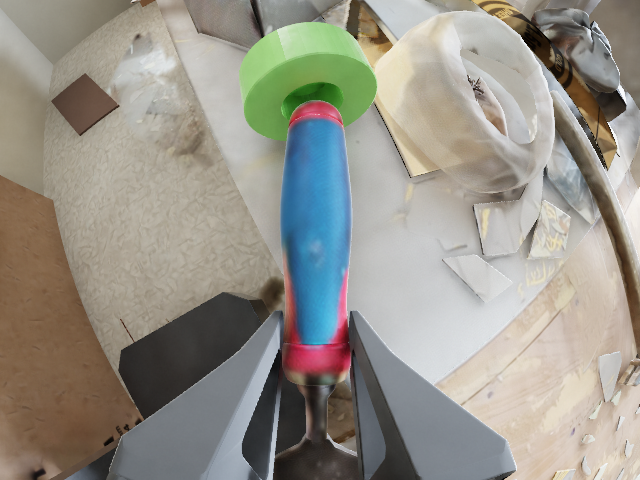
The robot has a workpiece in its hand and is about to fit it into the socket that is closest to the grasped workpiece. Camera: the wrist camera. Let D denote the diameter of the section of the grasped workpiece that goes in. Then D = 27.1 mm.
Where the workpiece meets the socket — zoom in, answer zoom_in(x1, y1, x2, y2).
zoom_in(230, 50, 470, 290)
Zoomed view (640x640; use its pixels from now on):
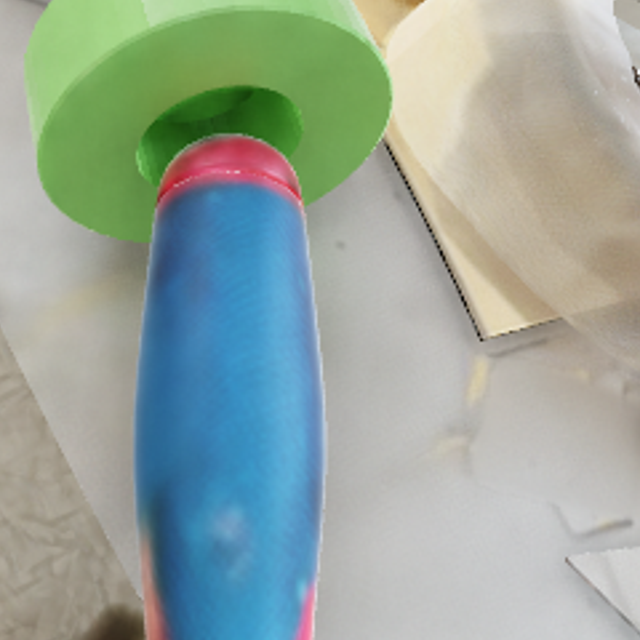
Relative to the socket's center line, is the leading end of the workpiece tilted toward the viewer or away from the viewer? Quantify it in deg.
away, 7°
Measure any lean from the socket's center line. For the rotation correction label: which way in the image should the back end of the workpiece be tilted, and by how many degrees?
Right, 13°
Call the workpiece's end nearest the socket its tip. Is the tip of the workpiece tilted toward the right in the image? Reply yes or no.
yes
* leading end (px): (229, 168)
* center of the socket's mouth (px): (221, 144)
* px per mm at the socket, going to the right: 5.3
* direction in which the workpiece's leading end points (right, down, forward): [-0.01, -0.96, 0.27]
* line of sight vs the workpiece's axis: 49°
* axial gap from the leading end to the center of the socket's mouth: 0.61 cm
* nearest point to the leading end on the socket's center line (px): (229, 168)
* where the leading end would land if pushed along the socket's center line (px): (221, 144)
